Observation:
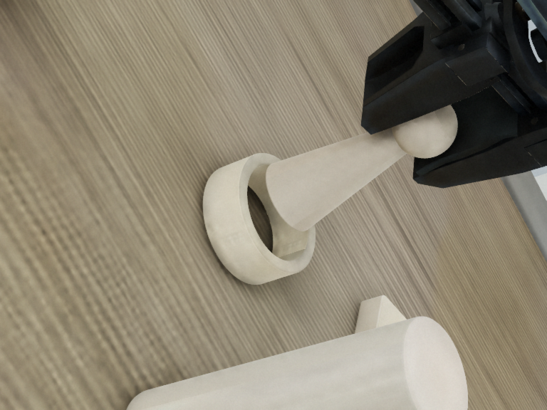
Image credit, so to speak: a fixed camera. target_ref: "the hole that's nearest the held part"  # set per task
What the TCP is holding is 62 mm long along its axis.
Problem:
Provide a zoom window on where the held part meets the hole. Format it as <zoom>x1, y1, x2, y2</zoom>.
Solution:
<zoom>200, 40, 510, 350</zoom>
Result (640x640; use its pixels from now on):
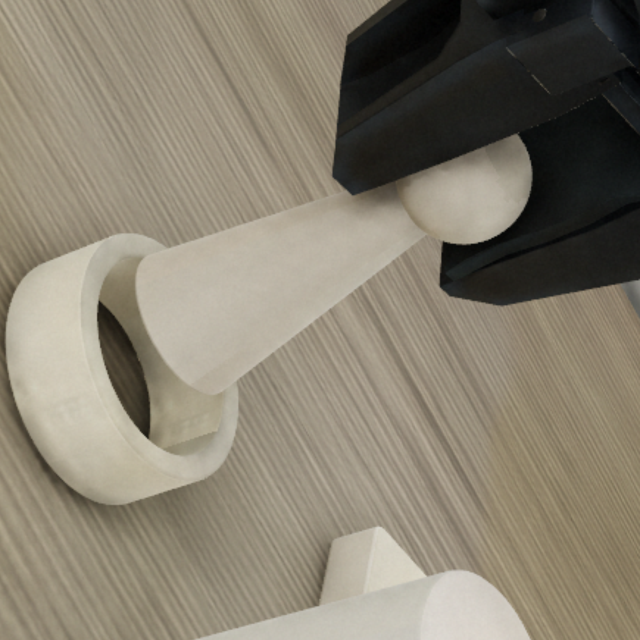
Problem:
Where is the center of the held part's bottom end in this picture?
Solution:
(181, 325)
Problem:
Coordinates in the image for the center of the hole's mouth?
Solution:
(164, 355)
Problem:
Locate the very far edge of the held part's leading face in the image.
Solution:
(213, 315)
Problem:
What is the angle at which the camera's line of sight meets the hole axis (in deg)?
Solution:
58°
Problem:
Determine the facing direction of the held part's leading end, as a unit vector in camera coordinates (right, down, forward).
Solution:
[-0.79, 0.42, 0.45]
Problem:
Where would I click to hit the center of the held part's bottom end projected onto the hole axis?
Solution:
(191, 345)
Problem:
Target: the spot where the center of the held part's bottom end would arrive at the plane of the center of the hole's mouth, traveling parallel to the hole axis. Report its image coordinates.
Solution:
(154, 335)
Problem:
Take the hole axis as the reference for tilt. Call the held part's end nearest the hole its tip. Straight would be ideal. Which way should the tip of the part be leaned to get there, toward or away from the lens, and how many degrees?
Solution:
Away from the lens, 5°
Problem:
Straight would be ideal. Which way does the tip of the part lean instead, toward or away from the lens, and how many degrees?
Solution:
Toward the lens, 5°
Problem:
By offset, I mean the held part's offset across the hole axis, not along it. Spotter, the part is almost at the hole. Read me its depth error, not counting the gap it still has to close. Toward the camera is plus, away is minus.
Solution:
+1 mm
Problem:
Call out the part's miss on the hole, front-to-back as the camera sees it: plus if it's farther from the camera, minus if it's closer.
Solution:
-1 mm
